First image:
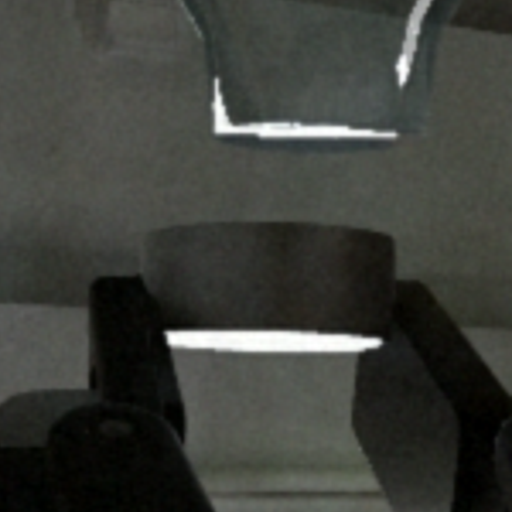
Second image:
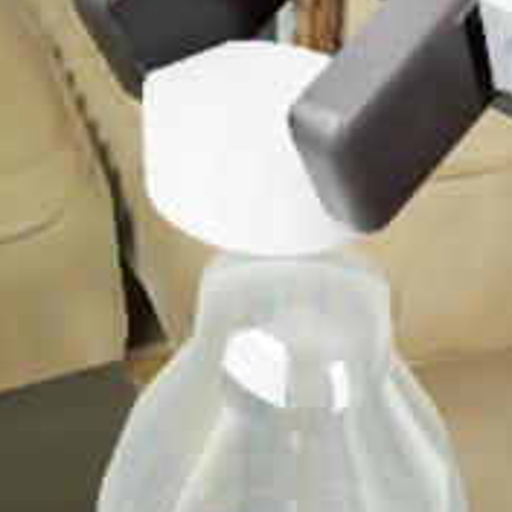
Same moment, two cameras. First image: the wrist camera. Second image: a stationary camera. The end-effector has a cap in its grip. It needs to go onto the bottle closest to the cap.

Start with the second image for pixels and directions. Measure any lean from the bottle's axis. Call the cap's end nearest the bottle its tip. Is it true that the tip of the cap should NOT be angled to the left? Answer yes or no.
yes

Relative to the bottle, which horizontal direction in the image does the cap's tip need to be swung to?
Right

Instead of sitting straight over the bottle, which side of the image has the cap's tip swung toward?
Left

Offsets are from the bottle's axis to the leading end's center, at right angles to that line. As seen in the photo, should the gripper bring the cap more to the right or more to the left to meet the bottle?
It should bring it more to the right.

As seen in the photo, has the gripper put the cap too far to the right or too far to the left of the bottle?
It has put it too far to the left.

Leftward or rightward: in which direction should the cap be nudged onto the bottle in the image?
Rightward

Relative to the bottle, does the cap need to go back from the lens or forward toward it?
Forward toward the lens, 4.6 mm.

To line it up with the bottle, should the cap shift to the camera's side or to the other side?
the camera's side

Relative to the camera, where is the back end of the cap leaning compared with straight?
Away from the camera

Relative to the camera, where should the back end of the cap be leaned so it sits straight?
Toward the camera
